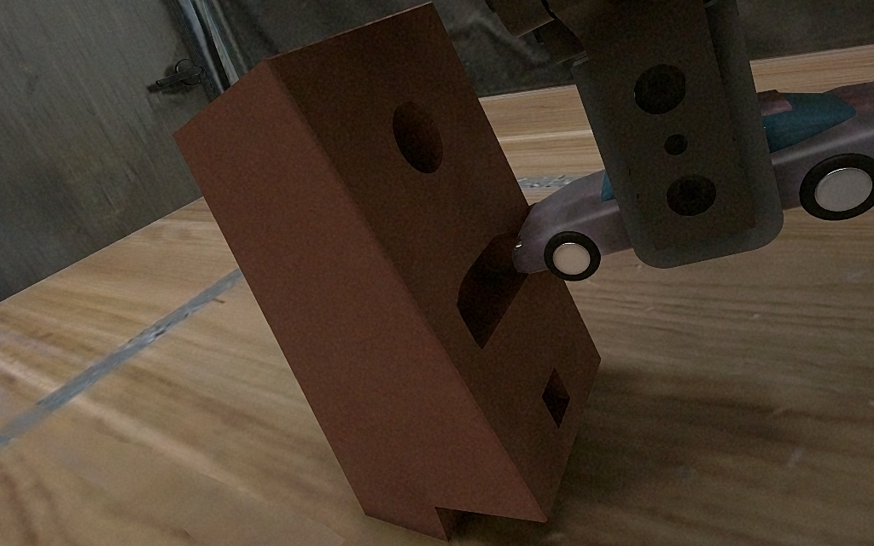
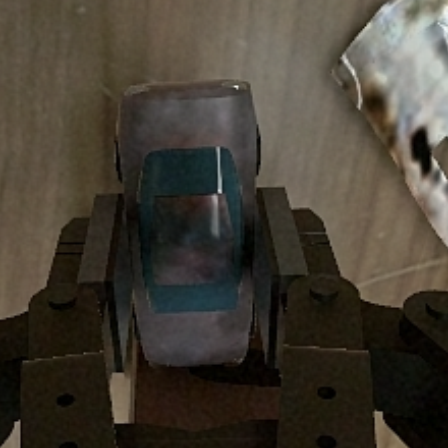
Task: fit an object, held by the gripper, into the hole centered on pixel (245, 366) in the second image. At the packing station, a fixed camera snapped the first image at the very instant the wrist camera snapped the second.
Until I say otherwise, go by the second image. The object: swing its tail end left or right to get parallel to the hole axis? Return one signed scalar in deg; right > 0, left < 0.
9
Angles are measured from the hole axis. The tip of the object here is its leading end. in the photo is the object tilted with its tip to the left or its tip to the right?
right
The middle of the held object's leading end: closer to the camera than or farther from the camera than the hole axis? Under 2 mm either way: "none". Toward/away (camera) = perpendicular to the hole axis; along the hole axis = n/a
closer
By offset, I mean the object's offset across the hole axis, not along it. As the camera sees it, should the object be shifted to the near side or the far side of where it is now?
the far side
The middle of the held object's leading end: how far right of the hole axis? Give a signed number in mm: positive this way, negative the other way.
-12.7
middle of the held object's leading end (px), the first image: (518, 240)
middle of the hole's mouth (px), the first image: (494, 281)
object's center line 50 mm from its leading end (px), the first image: (769, 165)
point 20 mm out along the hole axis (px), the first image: (581, 263)
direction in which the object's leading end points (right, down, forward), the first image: [-0.83, 0.24, 0.50]
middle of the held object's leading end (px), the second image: (195, 363)
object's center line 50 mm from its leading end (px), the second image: (189, 187)
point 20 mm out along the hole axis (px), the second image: (259, 306)
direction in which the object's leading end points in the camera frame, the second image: [0.06, 0.76, 0.64]
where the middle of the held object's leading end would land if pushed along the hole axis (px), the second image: (195, 368)
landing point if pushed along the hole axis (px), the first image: (512, 241)
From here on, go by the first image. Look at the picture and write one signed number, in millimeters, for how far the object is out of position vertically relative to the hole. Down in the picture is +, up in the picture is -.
-7.7 mm
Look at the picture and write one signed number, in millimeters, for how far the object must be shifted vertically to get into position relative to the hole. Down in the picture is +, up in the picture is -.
+7.7 mm
